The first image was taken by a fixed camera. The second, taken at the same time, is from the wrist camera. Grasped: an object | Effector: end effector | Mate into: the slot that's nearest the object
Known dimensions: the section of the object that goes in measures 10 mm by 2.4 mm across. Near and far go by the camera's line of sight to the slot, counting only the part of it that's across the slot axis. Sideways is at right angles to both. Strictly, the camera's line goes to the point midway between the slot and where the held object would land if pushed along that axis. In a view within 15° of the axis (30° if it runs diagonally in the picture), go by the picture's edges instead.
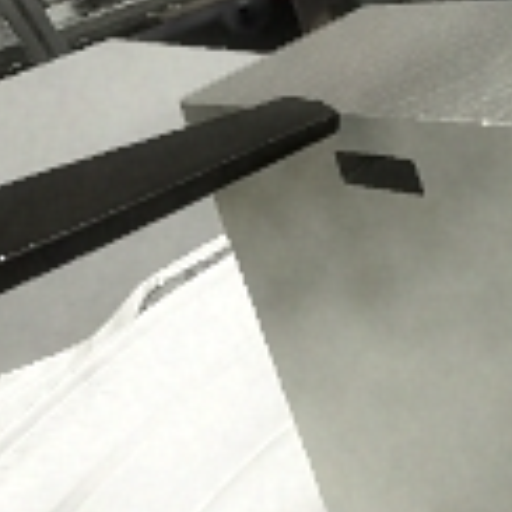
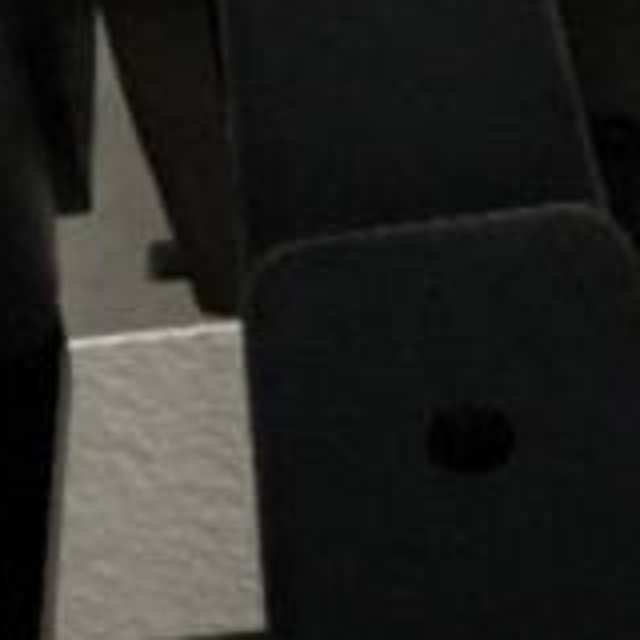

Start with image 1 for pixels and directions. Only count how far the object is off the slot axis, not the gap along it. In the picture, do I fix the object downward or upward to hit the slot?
Fix it downward in the picture.

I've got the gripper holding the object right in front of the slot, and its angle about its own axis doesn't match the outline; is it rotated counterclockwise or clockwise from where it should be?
It's rotated 10° clockwise from where it should be.

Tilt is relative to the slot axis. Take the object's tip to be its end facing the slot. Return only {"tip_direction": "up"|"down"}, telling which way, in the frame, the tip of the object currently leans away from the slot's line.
{"tip_direction": "down"}
